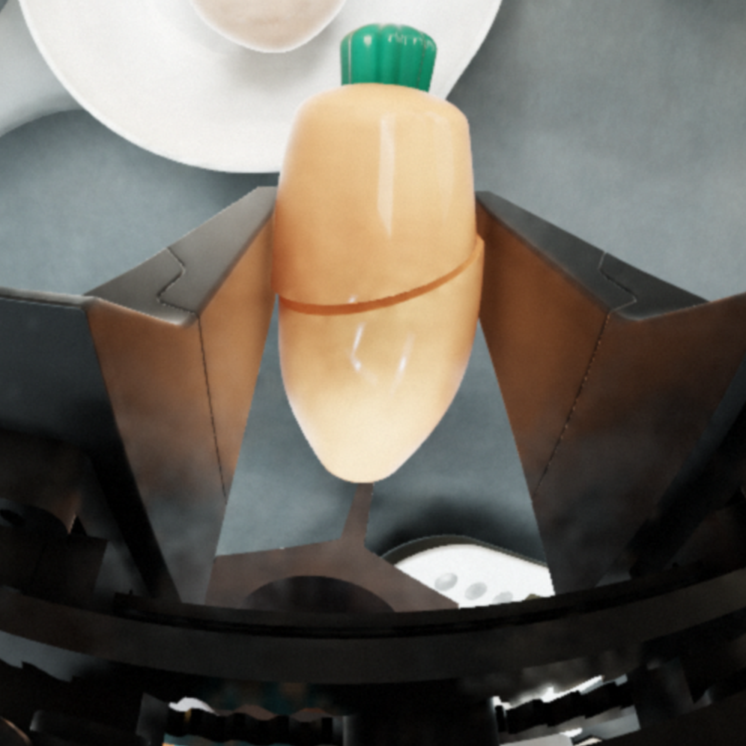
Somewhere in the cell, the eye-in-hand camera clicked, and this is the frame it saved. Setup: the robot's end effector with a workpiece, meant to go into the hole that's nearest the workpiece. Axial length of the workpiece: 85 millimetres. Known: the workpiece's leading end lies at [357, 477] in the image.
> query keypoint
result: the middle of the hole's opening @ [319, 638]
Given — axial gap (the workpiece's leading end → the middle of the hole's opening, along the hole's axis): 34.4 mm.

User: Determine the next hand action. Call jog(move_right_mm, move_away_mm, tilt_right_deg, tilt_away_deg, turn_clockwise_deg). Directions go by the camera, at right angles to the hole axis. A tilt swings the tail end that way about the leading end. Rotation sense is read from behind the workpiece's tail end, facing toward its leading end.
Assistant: jog(-2.1, -17.2, 2, -12, 0)
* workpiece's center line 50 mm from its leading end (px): [382, 223]
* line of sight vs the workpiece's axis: 59 degrees
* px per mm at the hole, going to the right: 4.9
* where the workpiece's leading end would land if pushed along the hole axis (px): [339, 580]
